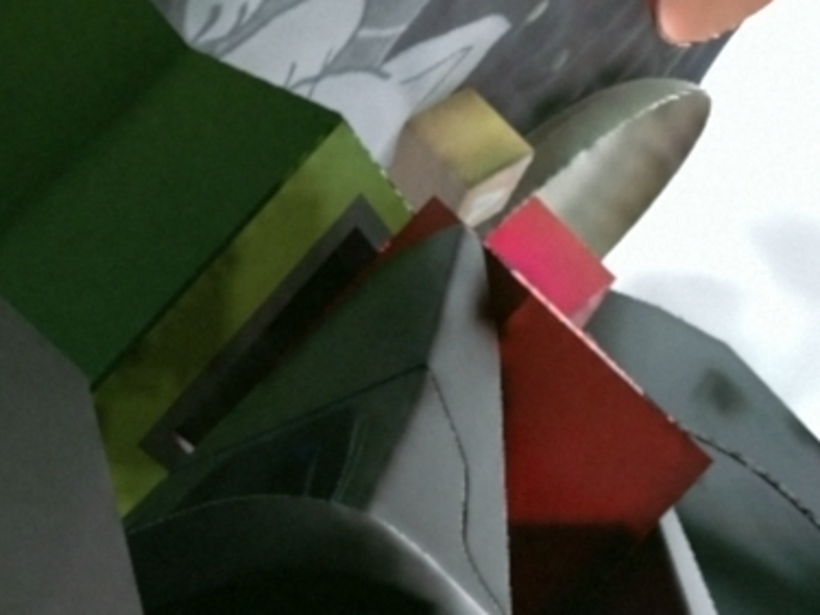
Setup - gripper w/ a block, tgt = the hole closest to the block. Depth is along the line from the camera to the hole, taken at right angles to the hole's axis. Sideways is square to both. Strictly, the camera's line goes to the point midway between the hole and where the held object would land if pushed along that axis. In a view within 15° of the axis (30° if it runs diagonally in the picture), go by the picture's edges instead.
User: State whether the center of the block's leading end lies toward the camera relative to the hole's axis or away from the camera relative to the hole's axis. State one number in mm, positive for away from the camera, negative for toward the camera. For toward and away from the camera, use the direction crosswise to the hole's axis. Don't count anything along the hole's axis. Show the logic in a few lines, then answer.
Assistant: Leading end at (430, 357), hole at (332, 396)
Gap along the axis ≈ 9.6 mm
Pushed straight in, it lands at (382, 325)
Its miss has a component of 1.9 px away from the camera
Scale that way ≈ 5.37 px/mm
Offset = 1.9 / 5.37 = 0.4 mm
=> 0.4
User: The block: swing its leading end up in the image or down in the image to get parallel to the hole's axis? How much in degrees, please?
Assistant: Down, 13°
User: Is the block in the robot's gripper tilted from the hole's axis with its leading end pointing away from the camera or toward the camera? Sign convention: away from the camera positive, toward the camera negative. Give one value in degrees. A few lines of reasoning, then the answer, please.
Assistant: If it were straight, the block would be seen about 50° from end-on
It's seen about 32° from end-on
Its tail end leans 50 - 32 = 18° toward the camera, so its leading end points away from the camera
=> 18
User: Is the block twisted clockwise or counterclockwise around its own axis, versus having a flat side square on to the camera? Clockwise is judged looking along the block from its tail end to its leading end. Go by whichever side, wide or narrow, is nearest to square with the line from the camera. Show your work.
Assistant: Across its leading end, its midline runs from (347, 446) to (513, 268)
Square to the camera, that would run from (331, 430) to (528, 285)
So it's rolled about 13° counterclockwise
=> Counterclockwise
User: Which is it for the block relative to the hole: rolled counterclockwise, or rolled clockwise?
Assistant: Counterclockwise
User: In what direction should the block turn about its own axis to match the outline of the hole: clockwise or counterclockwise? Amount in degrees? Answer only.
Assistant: Clockwise, 7°
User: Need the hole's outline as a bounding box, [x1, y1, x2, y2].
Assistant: [170, 224, 464, 556]
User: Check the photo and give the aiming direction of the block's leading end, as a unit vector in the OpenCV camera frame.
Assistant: [-0.28, -0.23, 0.93]
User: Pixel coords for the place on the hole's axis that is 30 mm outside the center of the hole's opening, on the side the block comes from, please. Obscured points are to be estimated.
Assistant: (496, 521)
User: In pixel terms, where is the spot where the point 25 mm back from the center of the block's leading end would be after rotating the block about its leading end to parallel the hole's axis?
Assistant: (583, 456)
